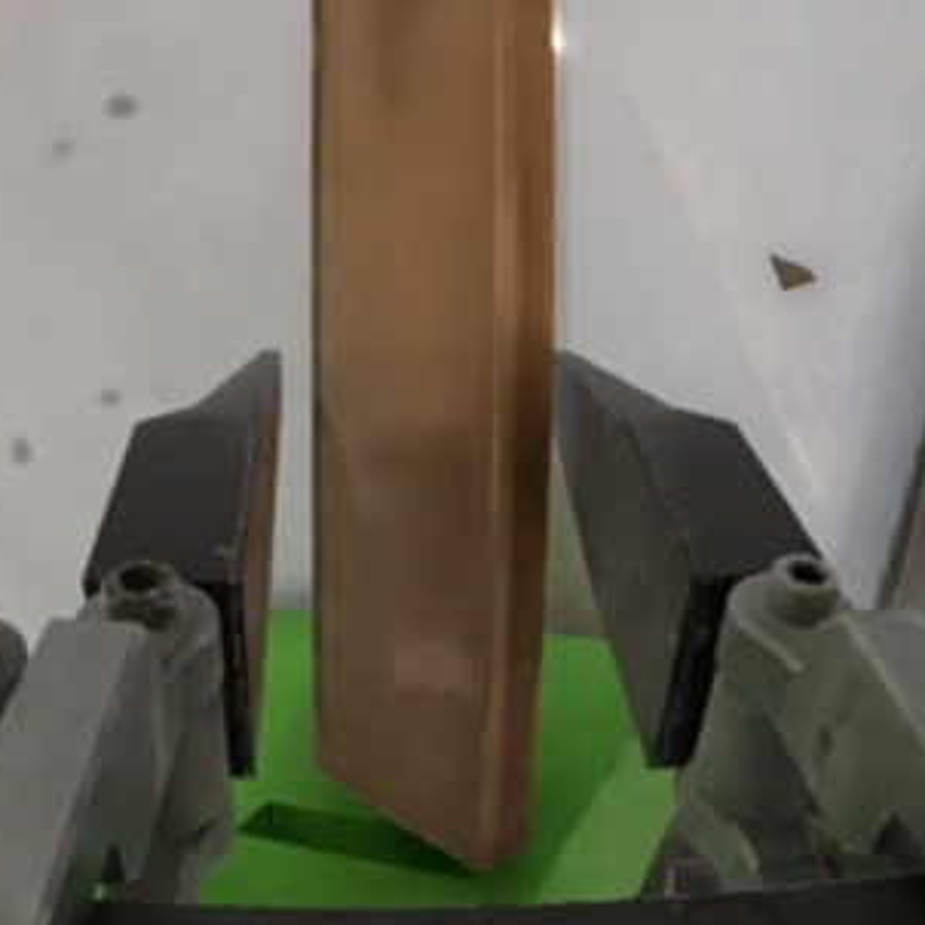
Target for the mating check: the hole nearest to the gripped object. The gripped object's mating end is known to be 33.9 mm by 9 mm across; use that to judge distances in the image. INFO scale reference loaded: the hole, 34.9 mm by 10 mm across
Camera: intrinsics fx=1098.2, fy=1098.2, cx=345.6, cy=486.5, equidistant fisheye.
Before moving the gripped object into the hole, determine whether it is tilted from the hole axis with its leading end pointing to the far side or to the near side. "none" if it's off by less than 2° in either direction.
none

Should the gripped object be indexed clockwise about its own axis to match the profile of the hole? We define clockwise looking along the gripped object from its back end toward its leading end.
No

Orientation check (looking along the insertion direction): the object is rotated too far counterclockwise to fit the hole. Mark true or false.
False

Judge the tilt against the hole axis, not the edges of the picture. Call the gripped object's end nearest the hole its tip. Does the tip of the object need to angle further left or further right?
Further right

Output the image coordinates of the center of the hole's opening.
[362, 838]

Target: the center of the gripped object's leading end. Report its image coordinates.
[415, 813]

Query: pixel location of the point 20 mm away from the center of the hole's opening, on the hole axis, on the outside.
[353, 702]

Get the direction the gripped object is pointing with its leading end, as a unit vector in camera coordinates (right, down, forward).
[0.00, 0.98, 0.18]

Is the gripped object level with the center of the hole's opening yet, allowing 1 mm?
No

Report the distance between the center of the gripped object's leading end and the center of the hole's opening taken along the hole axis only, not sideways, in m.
0.0037 m

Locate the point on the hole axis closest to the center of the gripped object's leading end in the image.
[360, 814]

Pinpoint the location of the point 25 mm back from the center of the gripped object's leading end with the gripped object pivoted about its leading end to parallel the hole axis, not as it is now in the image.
[407, 635]

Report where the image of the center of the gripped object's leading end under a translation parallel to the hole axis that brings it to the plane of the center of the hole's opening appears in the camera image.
[416, 837]
